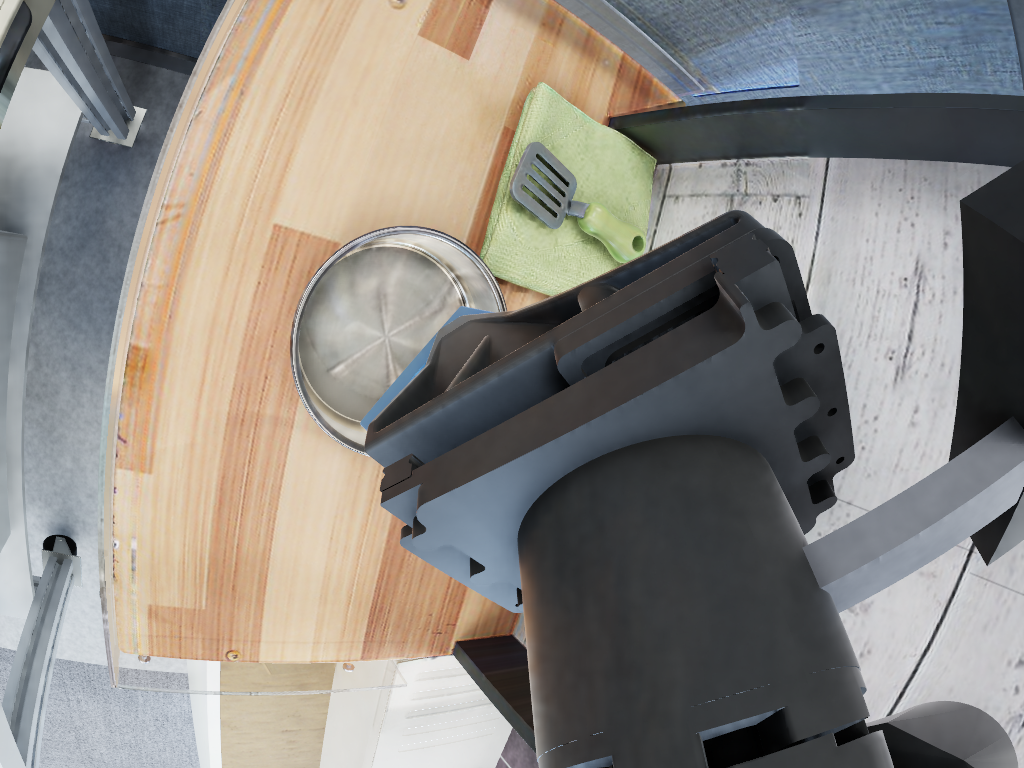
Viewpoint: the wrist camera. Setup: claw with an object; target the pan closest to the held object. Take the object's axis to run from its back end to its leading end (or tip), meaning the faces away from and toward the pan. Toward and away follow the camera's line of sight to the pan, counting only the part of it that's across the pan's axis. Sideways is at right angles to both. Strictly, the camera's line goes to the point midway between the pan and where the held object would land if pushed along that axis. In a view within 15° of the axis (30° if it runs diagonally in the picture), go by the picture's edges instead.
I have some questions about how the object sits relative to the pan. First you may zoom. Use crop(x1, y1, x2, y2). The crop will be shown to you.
crop(240, 120, 660, 540)
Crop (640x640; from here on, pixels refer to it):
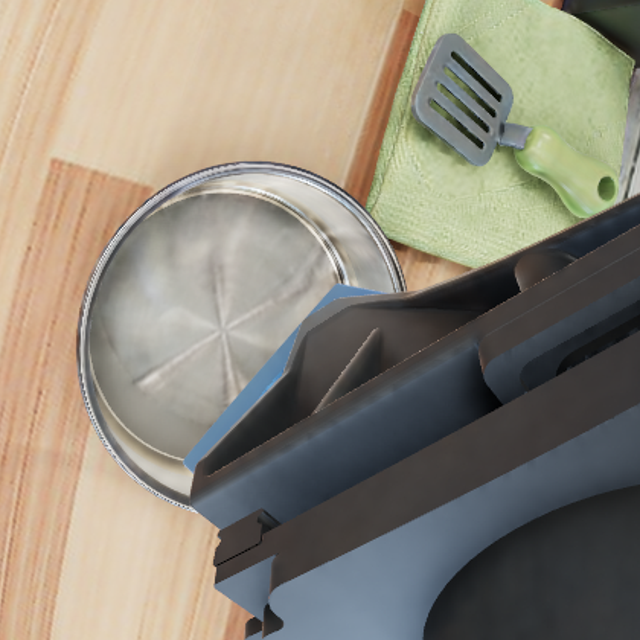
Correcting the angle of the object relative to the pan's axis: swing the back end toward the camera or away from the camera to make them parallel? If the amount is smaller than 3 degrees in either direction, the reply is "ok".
ok
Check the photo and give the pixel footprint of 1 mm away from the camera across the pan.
3.4
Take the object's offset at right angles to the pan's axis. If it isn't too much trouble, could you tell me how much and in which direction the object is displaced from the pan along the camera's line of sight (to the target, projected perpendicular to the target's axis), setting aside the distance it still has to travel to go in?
9.5 mm away from the camera
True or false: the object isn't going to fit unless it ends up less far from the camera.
True
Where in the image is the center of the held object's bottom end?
(296, 406)
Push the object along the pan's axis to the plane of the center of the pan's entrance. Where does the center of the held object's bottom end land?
(270, 392)
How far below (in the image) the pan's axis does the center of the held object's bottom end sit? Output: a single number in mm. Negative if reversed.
10.2
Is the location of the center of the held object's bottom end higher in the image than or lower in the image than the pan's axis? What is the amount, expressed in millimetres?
10.2 mm lower
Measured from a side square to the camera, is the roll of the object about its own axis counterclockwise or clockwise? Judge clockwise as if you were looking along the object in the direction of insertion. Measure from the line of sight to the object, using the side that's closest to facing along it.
Clockwise
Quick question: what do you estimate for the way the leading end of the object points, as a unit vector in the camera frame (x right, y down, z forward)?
[-0.56, -0.22, 0.80]
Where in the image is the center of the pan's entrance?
(258, 344)
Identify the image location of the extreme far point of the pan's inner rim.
(387, 409)
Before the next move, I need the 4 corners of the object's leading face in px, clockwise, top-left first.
(336, 281), (401, 356), (260, 527), (180, 461)
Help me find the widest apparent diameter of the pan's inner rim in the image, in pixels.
341
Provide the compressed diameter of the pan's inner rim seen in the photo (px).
312
